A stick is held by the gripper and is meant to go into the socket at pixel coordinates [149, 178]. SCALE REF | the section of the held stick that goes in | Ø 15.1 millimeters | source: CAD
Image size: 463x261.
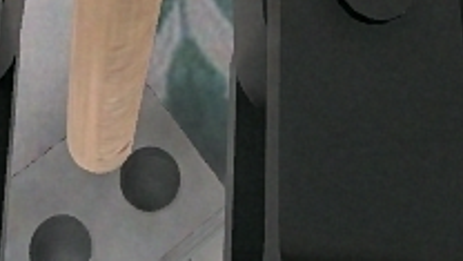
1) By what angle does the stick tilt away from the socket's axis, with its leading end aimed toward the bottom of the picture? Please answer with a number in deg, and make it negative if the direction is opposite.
3.9

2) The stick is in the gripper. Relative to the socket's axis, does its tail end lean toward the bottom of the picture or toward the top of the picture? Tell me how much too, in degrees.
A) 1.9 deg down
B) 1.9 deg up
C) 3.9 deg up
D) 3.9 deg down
C

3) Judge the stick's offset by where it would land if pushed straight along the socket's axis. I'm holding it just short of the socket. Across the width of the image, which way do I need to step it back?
To the right.

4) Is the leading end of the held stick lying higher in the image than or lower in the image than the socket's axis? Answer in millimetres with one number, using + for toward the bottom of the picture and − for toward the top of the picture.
-1.4
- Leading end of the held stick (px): x=100, y=140
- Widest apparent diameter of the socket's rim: 66 px
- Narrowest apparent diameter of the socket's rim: 61 px
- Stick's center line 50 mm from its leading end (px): x=108, y=47
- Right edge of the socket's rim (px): x=180, y=177

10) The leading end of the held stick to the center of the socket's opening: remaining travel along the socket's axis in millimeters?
Unclear when looking along the axis: roughly 10 to 36 mm. A look from the side would help.
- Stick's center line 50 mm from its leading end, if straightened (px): x=76, y=66
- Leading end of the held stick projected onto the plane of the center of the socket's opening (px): x=110, y=173
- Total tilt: 7.8 deg
